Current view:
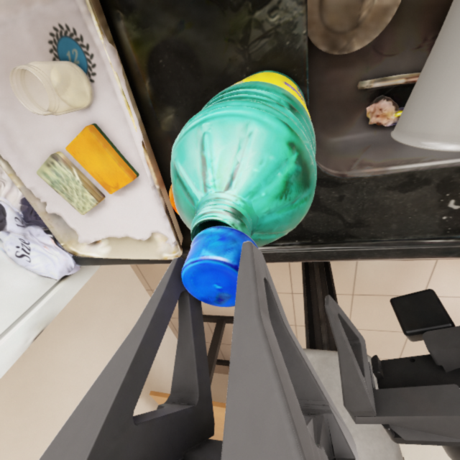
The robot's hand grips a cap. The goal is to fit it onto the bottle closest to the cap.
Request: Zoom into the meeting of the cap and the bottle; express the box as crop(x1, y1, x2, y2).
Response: crop(150, 180, 290, 320)
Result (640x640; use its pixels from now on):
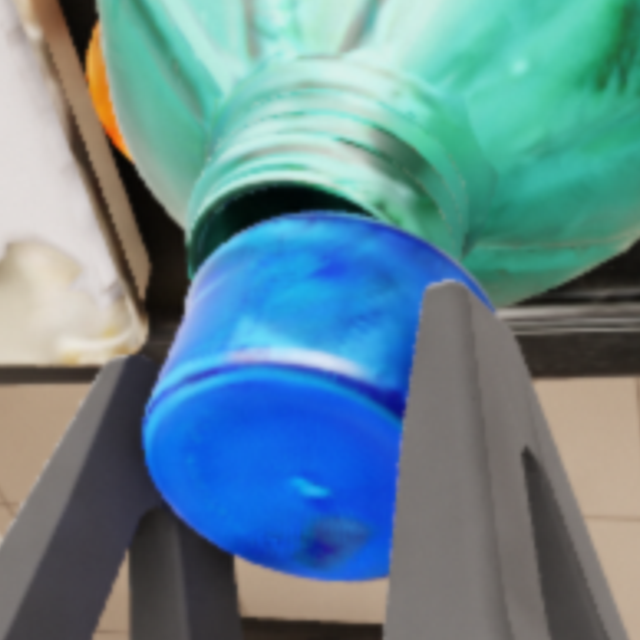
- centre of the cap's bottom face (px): (346, 338)
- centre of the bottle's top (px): (306, 282)
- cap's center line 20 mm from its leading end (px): (303, 482)
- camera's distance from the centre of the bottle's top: 11.4 cm
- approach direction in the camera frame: [0.20, -0.59, 0.78]
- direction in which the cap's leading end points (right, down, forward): [0.19, -0.59, 0.78]
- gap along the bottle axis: 1.7 mm
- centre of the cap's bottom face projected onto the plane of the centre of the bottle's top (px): (349, 328)
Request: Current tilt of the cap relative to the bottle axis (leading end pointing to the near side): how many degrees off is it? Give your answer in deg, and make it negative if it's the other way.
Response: 0
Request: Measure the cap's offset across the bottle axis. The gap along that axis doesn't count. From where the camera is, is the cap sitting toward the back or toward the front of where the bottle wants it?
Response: back
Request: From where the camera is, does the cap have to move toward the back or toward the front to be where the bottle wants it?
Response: front
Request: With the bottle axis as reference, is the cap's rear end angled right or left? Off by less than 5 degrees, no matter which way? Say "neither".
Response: neither
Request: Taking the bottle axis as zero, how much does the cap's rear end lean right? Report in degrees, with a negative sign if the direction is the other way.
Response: 1
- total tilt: 1 degree
